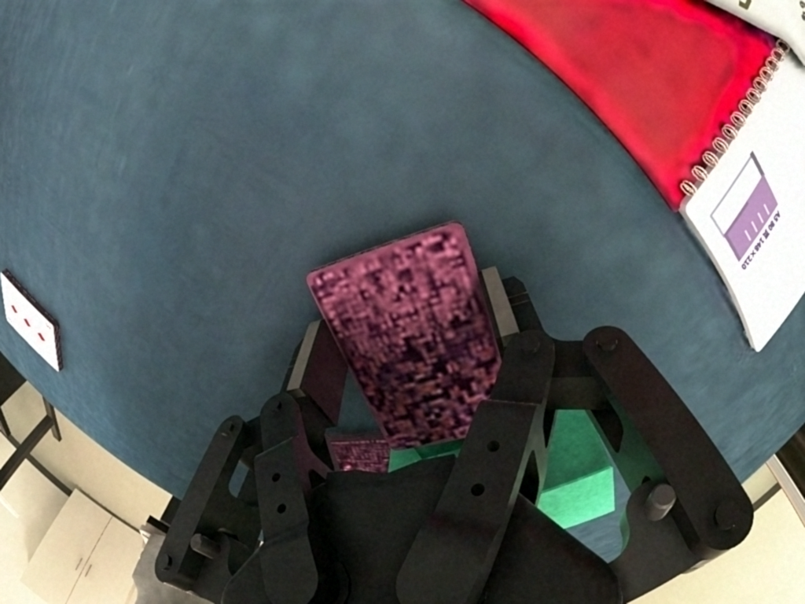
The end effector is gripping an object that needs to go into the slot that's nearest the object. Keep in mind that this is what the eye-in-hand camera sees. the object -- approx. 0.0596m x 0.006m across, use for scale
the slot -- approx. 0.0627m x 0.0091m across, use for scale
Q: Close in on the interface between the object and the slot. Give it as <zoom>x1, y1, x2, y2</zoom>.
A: <zoom>290, 110, 640, 460</zoom>
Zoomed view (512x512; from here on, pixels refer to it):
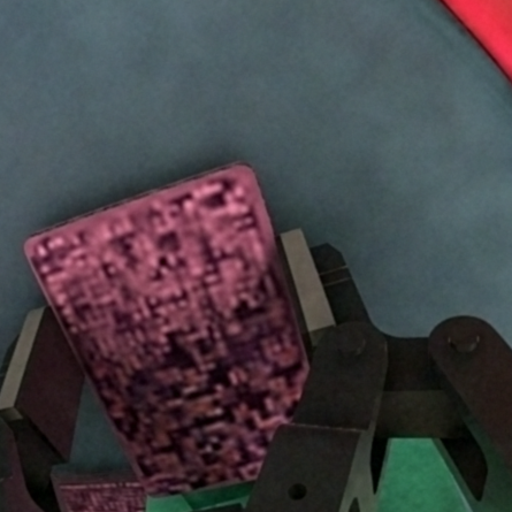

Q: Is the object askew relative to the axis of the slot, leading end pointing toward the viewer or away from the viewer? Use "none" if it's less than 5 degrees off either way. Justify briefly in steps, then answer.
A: If it were straight, the object would be seen about 45° from end-on
It's seen about 48° from end-on
Its tail end leans 48 - 45 = 3° away from the viewer, so its leading end points toward the viewer
So: none

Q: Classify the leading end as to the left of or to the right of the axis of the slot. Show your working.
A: Leading end at (240, 476), slot at (269, 478)
Gap along the axis ≈ 7.2 mm
Pushed straight in, it lands at (248, 489)
Its miss has a component of 24.0 px to the left
Scale that way ≈ 3.17 px/mm
Offset = 24.0 / 3.17 = 7.6 mm
So: left

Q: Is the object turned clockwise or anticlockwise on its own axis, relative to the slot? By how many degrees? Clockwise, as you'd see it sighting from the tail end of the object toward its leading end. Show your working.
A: Across its leading end, its midline runs from (152, 493) to (333, 453)
Matched to the slot, that would run from (152, 494) to (332, 452)
So it's rolled about 1° clockwise
So: clockwise, 1 degree

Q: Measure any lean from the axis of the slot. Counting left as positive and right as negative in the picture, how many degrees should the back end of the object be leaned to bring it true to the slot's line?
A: 7°

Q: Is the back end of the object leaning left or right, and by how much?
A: Right, 7°
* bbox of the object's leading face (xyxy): [151, 447, 334, 499]
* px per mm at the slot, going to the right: 3.2
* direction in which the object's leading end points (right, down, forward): [0.35, 0.88, 0.32]
